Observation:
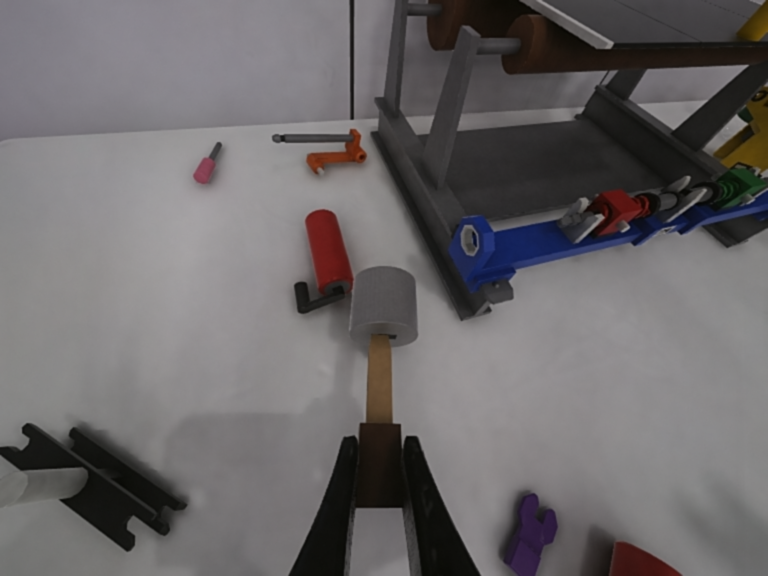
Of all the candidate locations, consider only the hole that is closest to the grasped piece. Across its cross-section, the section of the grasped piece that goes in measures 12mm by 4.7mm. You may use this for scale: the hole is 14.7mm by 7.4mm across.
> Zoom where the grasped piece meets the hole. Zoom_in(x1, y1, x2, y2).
zoom_in(320, 320, 440, 440)
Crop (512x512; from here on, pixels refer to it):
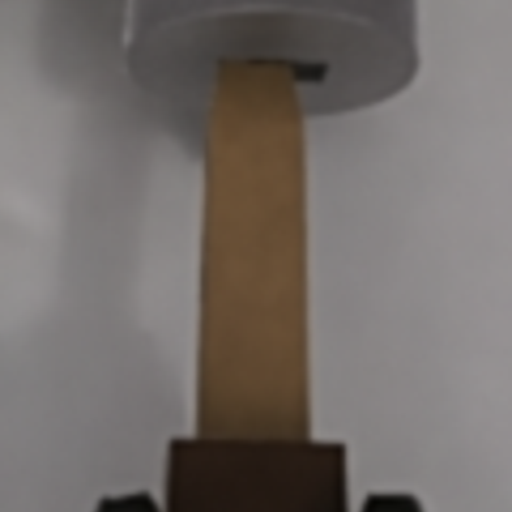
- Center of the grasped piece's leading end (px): (255, 64)
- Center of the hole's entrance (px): (271, 70)
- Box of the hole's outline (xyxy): [216, 58, 329, 82]
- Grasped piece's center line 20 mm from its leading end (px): (253, 215)
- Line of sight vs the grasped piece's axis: 62 deg
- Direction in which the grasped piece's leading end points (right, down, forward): [0.00, -0.79, 0.61]
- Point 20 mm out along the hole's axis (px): (269, 220)
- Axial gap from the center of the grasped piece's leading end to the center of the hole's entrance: 2 mm
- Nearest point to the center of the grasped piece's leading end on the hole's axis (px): (271, 86)
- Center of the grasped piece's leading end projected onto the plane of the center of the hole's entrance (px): (255, 48)
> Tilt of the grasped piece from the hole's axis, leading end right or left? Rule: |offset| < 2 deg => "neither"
neither
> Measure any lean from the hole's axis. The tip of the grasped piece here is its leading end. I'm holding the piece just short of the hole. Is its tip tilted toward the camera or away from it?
Away from the camera.
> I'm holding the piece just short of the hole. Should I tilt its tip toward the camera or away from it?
Toward the camera.
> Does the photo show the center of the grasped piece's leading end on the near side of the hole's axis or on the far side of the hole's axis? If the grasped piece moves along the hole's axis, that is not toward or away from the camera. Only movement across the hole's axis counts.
Near side
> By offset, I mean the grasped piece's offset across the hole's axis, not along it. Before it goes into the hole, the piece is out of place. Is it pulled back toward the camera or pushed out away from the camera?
Pulled back
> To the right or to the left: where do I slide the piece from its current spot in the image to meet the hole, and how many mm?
To the right, 2 mm
